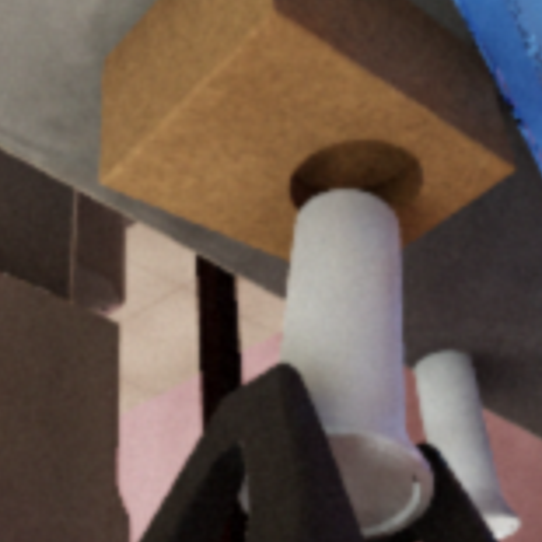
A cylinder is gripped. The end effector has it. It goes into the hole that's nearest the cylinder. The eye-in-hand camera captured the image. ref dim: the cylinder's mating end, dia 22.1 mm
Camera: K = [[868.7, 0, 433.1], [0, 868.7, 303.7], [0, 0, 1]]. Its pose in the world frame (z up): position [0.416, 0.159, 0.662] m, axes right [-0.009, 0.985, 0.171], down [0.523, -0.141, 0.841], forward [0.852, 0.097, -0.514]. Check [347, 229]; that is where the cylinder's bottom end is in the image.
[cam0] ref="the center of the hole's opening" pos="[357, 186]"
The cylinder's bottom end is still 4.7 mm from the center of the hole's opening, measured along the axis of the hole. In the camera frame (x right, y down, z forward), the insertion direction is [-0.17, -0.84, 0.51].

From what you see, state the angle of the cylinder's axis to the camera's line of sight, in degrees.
39°

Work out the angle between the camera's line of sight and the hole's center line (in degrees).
51°

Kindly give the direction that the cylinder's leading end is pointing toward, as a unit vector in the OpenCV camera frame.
[-0.04, -0.70, 0.72]

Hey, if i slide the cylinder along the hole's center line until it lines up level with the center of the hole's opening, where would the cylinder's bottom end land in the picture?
[345, 212]

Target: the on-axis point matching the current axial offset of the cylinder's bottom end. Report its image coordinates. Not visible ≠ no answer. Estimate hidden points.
[360, 204]

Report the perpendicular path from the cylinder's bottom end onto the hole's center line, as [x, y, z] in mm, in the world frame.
[-8.1, 3.1, 0.0]

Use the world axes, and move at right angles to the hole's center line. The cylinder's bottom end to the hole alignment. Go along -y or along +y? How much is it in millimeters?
+y, 3.1 mm

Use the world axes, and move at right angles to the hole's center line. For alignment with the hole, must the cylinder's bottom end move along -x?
Yes

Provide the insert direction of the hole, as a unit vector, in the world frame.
[0.00, 0.00, -1.00]

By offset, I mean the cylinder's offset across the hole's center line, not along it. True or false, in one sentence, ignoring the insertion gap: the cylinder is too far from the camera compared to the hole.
True, it is too far from the camera.

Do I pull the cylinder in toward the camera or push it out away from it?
Pull it in toward the camera, 8.0 mm.

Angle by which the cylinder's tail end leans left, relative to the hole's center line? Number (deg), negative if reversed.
7

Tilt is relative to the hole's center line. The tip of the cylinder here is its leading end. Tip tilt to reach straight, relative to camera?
15° toward the camera.

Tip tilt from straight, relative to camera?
15° away from the camera.
